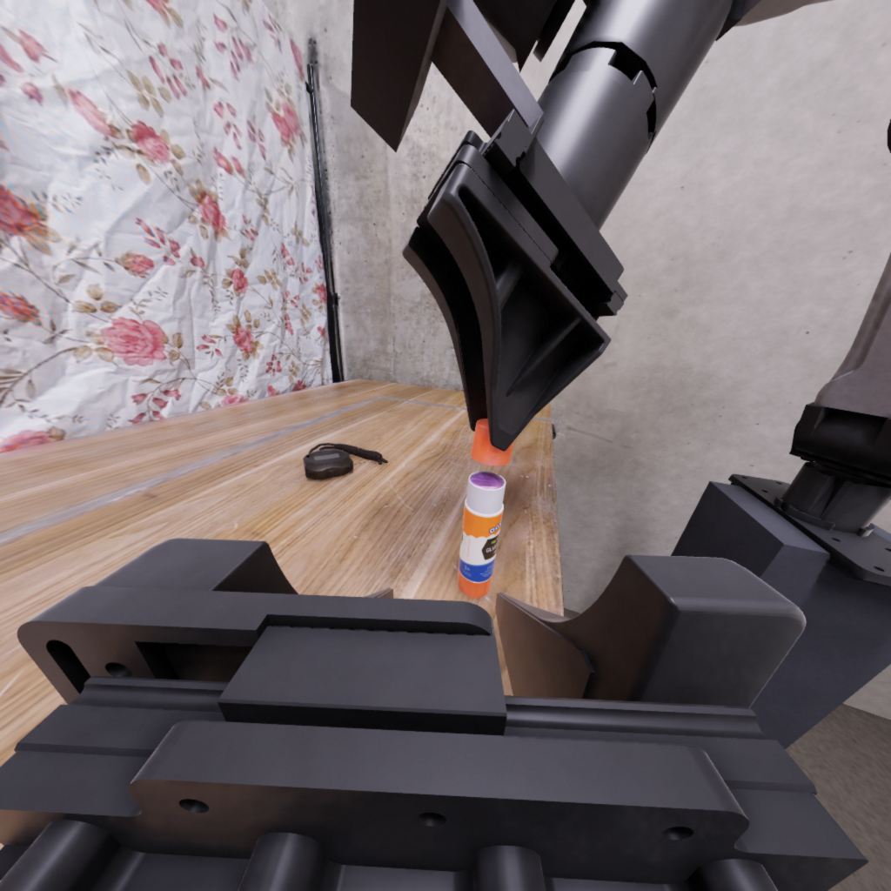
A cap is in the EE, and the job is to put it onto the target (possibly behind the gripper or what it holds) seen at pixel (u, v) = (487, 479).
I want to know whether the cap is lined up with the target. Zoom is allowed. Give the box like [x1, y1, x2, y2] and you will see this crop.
[430, 420, 530, 520]
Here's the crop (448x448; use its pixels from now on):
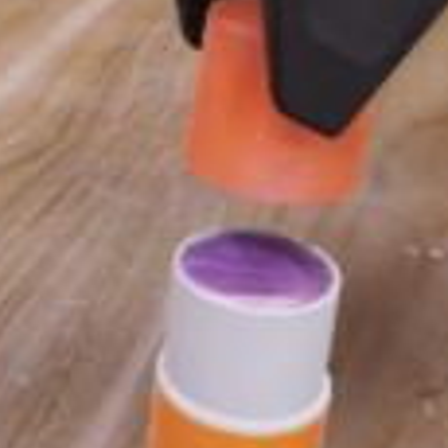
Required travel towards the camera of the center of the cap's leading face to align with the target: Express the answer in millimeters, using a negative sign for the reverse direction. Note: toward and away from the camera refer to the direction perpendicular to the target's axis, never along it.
13.9
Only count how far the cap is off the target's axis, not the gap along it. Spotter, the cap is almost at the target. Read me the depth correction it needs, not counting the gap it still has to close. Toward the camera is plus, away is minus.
+13.9 mm
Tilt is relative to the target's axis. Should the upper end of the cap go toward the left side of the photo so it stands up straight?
Yes
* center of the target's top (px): [256, 266]
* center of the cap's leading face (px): [268, 167]
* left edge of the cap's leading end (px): [182, 151]
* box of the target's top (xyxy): [173, 226, 341, 312]
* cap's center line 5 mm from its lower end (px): [274, 137]
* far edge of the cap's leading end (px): [272, 137]
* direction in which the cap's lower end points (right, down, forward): [-0.12, 0.93, 0.35]
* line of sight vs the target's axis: 60 degrees
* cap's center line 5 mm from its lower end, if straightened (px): [272, 138]
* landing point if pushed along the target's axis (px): [261, 223]
